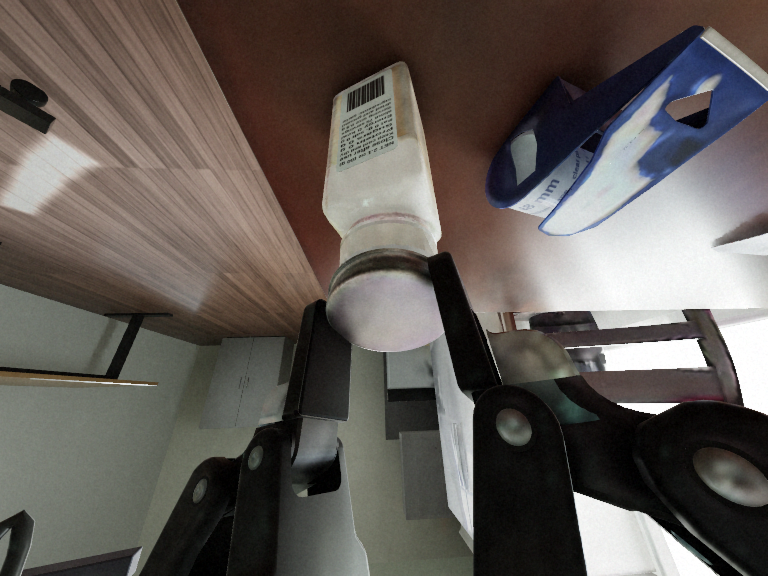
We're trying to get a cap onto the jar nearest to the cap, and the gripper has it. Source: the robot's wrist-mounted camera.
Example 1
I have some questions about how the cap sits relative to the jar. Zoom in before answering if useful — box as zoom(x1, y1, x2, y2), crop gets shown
zoom(320, 200, 510, 390)
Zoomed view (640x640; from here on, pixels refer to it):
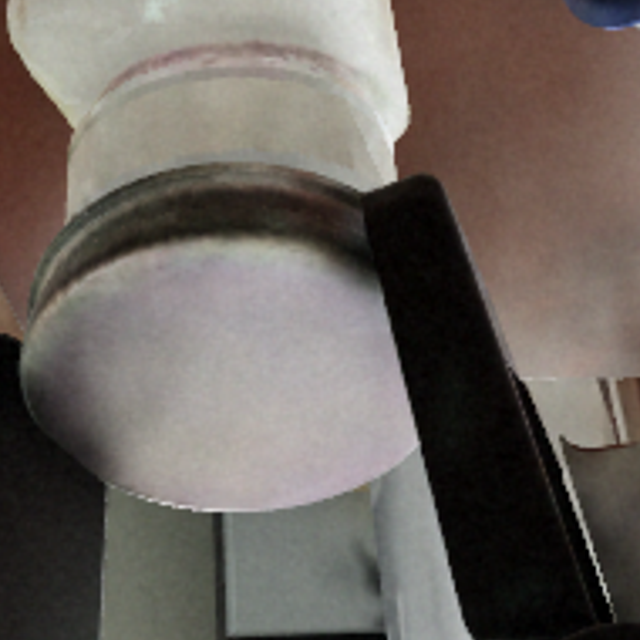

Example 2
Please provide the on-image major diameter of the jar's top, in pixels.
335 px

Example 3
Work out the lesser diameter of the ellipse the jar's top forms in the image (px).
166 px

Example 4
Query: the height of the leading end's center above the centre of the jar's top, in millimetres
9.9 mm

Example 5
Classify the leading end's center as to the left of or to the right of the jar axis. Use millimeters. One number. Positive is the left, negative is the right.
0.3

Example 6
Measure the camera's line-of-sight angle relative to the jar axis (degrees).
61.2°

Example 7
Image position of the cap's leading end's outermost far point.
(236, 445)

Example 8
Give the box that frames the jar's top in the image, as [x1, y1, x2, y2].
[65, 150, 400, 316]

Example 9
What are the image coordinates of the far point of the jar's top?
(235, 317)

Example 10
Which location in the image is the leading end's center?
(233, 327)

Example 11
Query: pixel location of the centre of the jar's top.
(233, 249)

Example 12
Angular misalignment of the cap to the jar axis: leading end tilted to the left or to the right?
right

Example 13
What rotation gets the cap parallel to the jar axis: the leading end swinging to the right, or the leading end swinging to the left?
left

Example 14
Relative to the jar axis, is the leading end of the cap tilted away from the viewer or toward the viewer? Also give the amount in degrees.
away, 20.3°

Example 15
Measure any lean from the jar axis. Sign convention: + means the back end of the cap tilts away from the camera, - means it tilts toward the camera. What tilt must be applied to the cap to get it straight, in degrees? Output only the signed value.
+20.3

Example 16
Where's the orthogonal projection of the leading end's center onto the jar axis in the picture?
(236, 328)

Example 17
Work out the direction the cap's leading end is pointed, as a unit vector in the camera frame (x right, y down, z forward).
[0.03, -0.70, 0.71]

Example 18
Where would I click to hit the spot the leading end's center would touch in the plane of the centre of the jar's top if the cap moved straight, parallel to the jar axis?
(230, 248)
